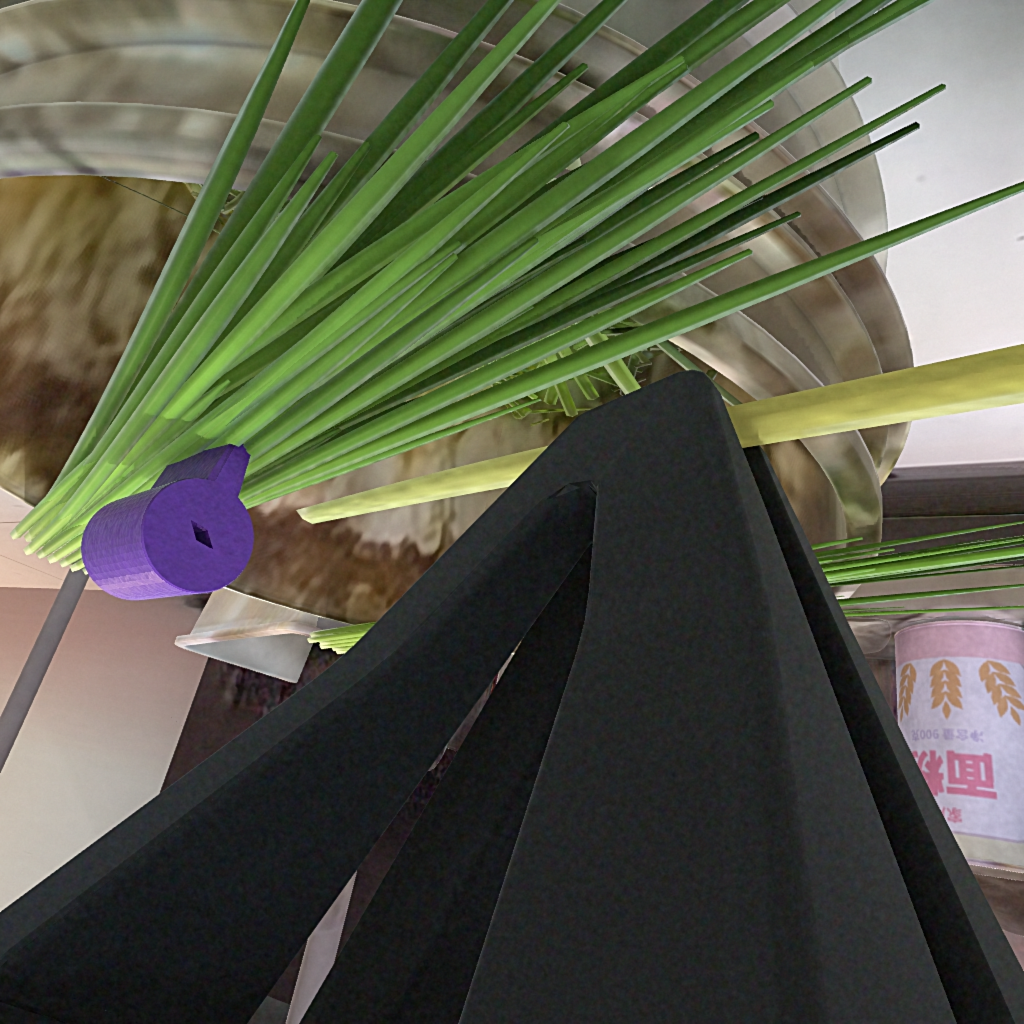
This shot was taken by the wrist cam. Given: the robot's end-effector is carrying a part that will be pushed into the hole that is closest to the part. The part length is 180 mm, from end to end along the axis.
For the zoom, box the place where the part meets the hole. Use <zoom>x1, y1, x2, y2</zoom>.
<zoom>80, 310, 420, 650</zoom>
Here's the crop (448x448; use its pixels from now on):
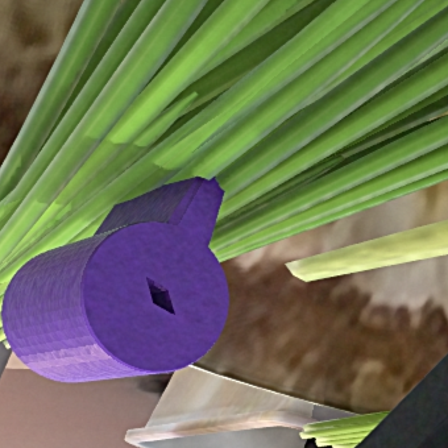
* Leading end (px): (293, 273)
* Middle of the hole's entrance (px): (160, 296)
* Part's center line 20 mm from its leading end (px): (356, 261)
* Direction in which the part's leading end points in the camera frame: [-0.63, 0.08, 0.77]
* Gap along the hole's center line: 32 mm
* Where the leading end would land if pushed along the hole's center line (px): (178, 296)

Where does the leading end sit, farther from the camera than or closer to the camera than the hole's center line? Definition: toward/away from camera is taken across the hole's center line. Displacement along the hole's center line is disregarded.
Farther

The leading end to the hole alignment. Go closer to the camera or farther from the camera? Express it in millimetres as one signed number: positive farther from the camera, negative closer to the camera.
-3

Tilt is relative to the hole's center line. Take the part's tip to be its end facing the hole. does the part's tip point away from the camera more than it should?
yes

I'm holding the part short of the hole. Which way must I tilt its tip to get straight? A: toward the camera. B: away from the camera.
A

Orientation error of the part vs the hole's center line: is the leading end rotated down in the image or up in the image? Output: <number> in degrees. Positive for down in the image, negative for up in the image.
-1
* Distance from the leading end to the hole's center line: 3 mm
